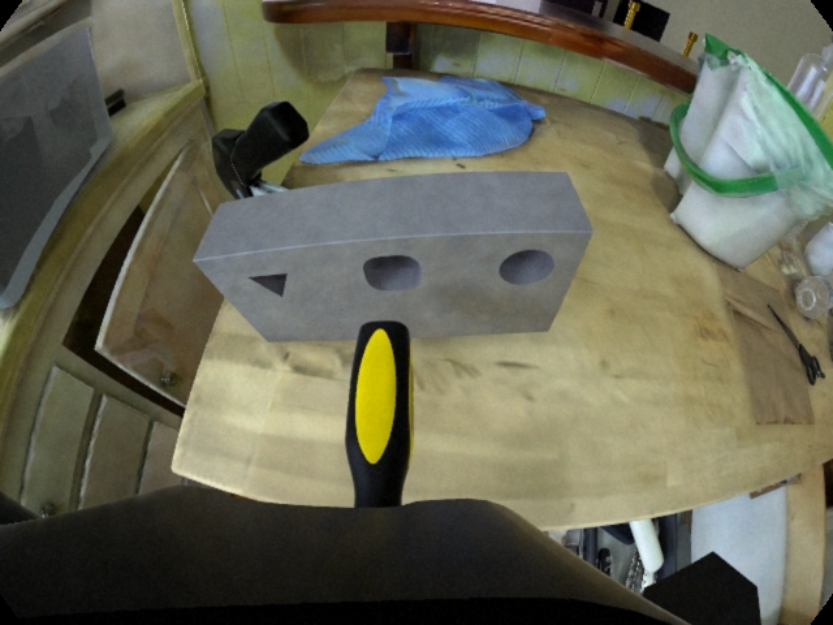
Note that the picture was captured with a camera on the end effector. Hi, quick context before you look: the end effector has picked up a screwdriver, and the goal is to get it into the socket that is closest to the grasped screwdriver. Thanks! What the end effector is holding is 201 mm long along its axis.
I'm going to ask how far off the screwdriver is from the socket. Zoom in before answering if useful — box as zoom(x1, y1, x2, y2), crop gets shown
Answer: zoom(160, 185, 600, 625)
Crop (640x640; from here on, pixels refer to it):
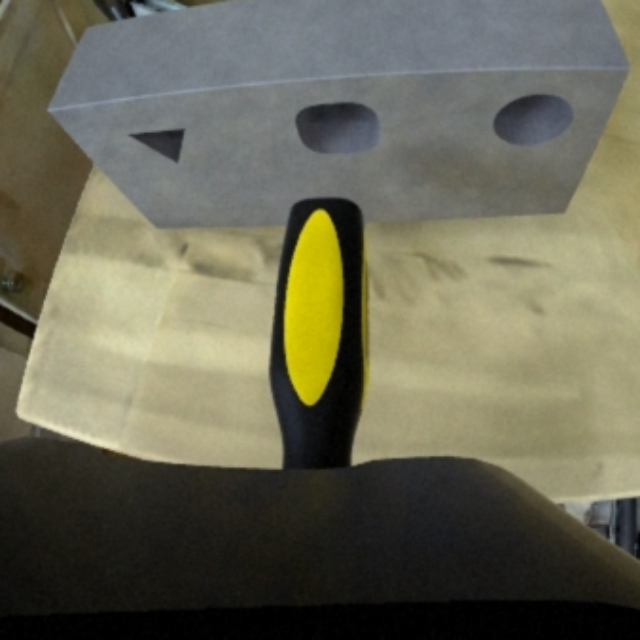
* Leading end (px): [328, 208]
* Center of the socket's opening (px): [338, 130]
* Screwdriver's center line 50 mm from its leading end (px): [320, 368]
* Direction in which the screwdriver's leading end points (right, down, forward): [0.01, -0.86, 0.52]
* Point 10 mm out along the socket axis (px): [337, 154]
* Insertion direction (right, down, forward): [0.00, -0.86, 0.51]
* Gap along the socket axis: 28.9 mm
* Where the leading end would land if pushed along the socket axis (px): [332, 134]
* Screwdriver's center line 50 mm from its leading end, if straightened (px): [321, 368]

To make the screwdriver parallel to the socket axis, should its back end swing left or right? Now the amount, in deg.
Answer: Right, 0.3°

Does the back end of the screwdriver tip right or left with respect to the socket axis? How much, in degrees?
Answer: Left, 0.3°

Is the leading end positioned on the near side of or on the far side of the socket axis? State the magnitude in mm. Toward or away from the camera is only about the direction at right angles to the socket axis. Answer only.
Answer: Far side, 2.8 mm

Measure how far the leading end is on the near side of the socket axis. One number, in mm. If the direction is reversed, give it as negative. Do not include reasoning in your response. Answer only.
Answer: -2.8
